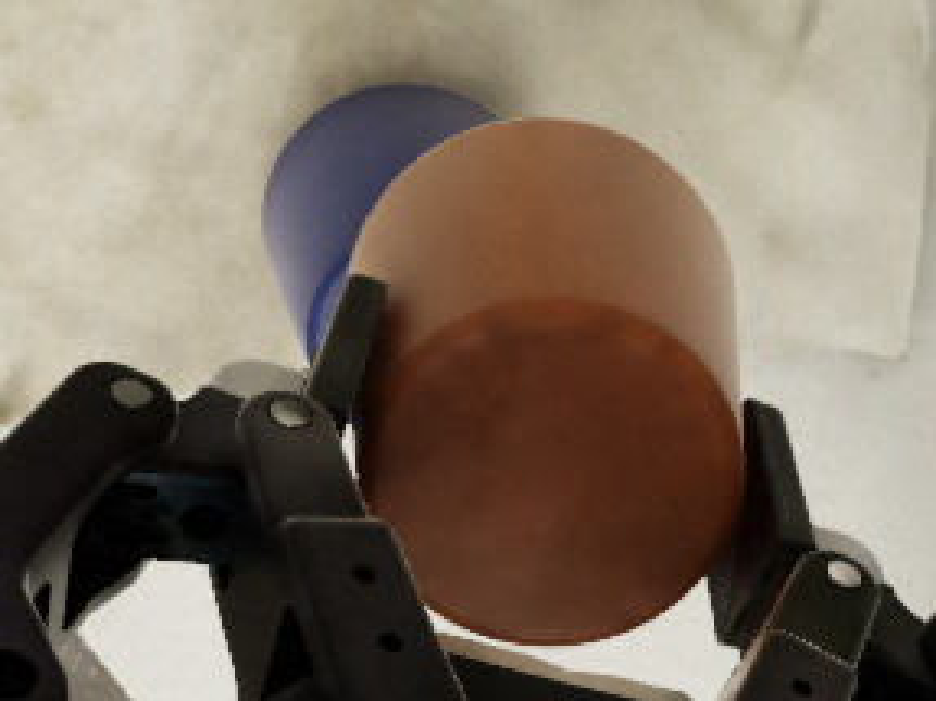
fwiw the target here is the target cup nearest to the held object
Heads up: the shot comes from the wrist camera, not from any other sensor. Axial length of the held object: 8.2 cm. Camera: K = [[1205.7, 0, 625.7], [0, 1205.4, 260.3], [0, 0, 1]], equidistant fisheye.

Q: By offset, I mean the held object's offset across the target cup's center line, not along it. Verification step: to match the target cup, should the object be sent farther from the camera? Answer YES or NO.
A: YES

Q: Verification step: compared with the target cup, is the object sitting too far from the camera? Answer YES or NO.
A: NO

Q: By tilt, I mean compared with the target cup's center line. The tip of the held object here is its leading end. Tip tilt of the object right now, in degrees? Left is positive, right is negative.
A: -7°

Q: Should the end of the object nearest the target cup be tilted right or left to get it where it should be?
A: left

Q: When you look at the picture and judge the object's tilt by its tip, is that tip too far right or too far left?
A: The tip is too far right.

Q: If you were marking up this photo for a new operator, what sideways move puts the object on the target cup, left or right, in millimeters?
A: Left, 23 mm

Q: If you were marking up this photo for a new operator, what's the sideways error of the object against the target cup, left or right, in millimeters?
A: Right, 23 mm

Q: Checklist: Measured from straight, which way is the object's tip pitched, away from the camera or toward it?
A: The tip is pitched 8° away from the camera.
